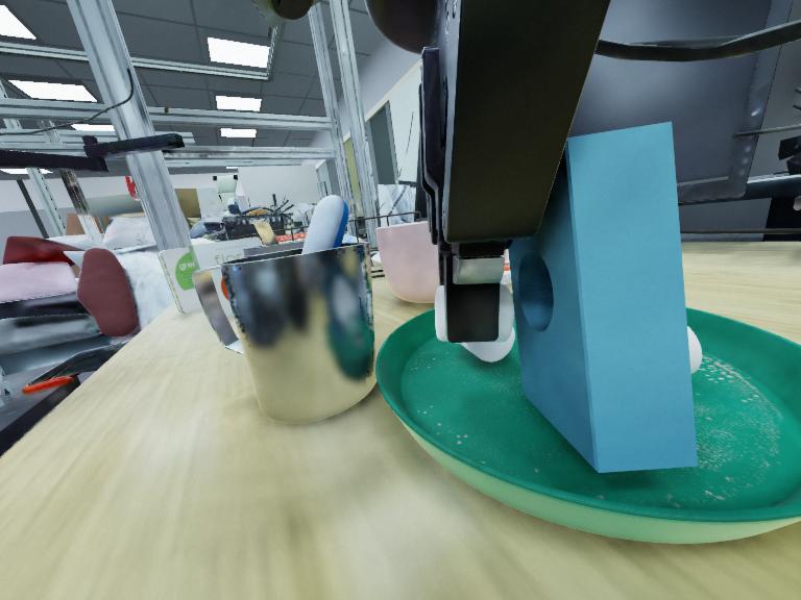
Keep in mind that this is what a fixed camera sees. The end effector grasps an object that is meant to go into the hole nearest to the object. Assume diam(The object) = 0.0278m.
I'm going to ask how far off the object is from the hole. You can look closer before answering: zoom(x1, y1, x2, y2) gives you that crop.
zoom(390, 210, 590, 410)
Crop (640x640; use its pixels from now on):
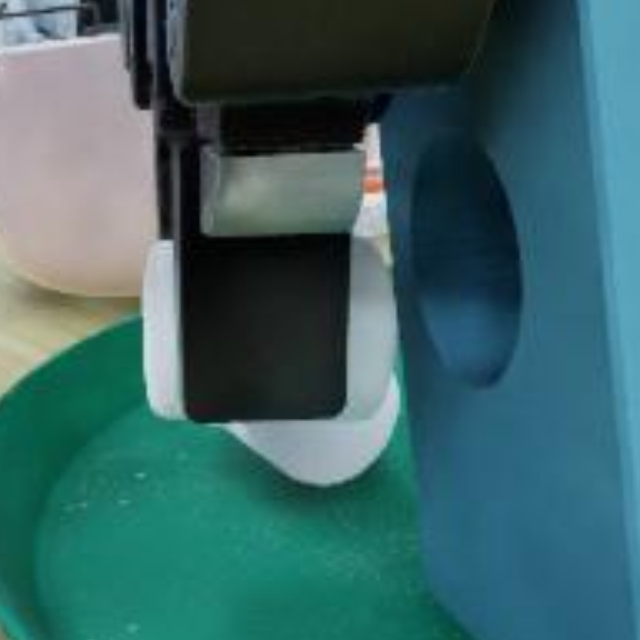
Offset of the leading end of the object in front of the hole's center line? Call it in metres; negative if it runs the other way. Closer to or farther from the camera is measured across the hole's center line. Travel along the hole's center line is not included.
-0.0259
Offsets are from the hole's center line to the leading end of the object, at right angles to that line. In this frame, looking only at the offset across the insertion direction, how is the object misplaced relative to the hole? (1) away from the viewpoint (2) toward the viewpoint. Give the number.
1
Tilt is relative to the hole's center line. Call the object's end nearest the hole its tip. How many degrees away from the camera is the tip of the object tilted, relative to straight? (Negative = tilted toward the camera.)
3°
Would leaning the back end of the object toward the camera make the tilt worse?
Yes
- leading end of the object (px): (367, 328)
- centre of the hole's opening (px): (458, 259)
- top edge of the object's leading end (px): (365, 236)
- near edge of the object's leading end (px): (402, 327)
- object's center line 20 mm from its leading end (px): (232, 328)
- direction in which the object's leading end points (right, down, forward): [1.00, 0.00, -0.03]
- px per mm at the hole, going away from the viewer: 3.4
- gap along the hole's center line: 0.0043 m
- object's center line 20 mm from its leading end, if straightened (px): (232, 343)
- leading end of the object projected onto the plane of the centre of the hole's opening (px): (396, 324)
